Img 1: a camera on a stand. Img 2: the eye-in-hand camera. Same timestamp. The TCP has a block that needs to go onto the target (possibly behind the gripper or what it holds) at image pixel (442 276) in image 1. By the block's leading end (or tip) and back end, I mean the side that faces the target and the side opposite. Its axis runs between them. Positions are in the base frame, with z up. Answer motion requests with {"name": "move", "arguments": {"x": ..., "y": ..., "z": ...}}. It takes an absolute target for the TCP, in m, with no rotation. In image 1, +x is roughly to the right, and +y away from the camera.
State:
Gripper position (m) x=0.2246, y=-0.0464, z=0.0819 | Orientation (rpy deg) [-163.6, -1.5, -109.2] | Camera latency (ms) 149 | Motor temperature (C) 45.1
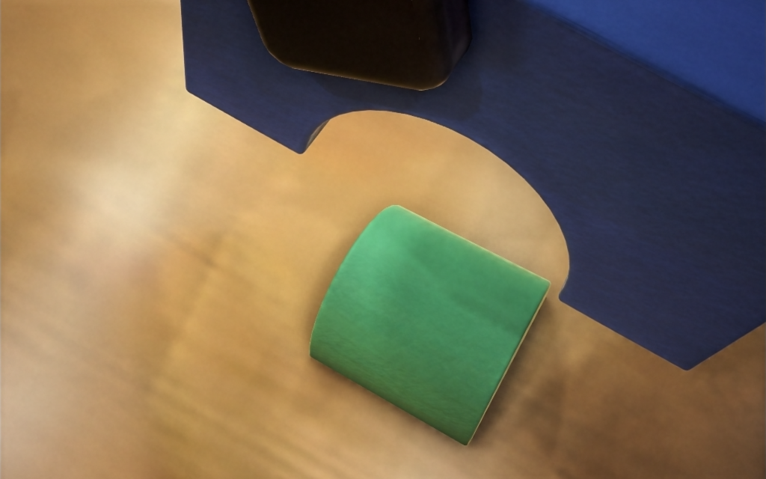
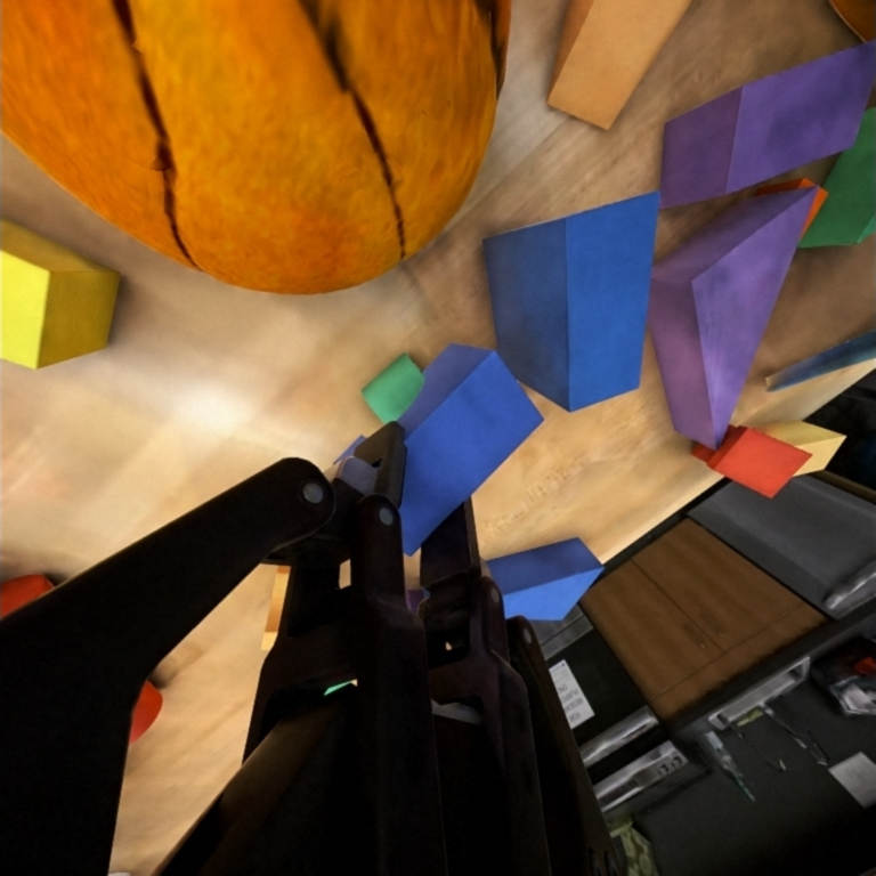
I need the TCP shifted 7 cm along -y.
{"name": "move", "arguments": {"x": 0.2246, "y": -0.1164, "z": 0.0819}}
